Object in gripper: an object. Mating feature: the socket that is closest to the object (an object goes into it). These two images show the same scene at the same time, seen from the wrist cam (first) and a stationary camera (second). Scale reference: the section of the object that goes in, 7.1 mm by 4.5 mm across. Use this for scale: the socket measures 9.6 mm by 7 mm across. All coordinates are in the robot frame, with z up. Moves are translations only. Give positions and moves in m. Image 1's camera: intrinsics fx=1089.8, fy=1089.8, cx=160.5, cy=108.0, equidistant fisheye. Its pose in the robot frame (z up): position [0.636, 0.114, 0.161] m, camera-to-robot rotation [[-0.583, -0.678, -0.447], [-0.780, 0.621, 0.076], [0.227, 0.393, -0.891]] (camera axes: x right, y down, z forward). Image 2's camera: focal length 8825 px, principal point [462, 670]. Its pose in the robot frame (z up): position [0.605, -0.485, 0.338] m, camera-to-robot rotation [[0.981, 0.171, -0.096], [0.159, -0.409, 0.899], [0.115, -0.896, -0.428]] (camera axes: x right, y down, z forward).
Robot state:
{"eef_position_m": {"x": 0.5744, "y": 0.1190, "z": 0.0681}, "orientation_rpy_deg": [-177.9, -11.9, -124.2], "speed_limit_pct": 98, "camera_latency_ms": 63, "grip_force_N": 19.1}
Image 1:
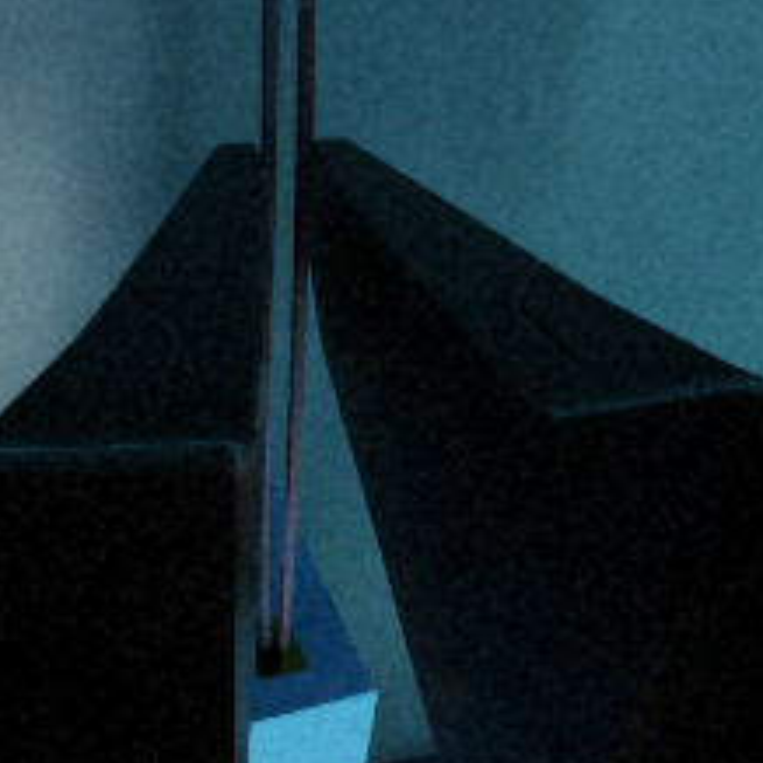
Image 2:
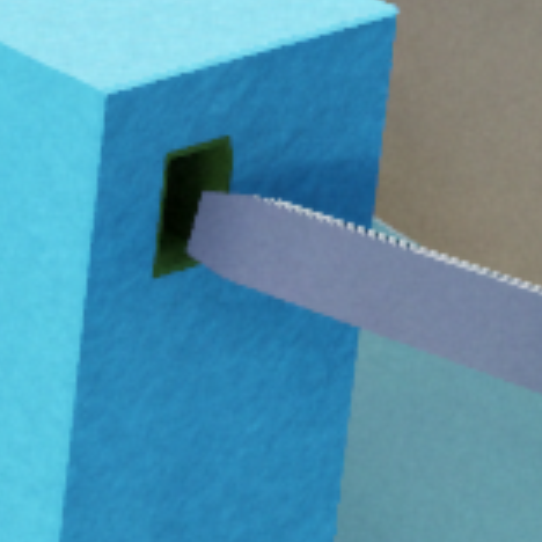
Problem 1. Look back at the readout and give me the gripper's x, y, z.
{"x": 0.5744, "y": 0.1190, "z": 0.0681}

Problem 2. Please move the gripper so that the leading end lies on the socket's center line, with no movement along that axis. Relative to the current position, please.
{"x": 0.0003, "y": 0.0004, "z": 0.0006}
